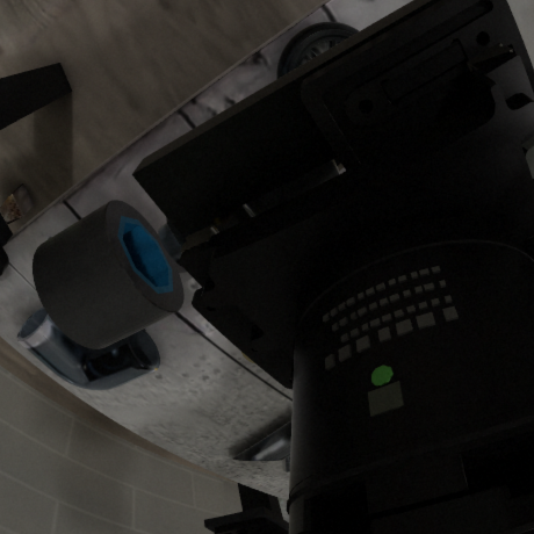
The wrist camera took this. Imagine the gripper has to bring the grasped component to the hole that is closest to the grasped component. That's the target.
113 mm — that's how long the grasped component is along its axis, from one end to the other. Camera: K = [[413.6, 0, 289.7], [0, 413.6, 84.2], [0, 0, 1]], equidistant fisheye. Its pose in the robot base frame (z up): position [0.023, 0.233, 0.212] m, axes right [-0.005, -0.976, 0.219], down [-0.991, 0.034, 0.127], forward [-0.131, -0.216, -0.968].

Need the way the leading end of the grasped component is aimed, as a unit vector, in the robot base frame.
[-0.55, 0.83, 0.06]
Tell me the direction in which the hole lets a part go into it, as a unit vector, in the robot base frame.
[-0.50, 0.86, 0.00]
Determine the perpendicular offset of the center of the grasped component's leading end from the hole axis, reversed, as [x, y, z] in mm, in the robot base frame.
[2.8, 1.6, -1.1]
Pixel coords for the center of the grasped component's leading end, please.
(173, 248)
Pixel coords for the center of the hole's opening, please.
(146, 254)
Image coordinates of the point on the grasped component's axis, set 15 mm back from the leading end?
(201, 228)
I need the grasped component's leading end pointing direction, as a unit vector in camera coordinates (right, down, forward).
[-0.79, 0.58, -0.17]
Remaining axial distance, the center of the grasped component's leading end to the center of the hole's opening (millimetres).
12.3 mm
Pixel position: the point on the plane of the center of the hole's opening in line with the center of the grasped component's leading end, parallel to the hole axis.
(151, 261)
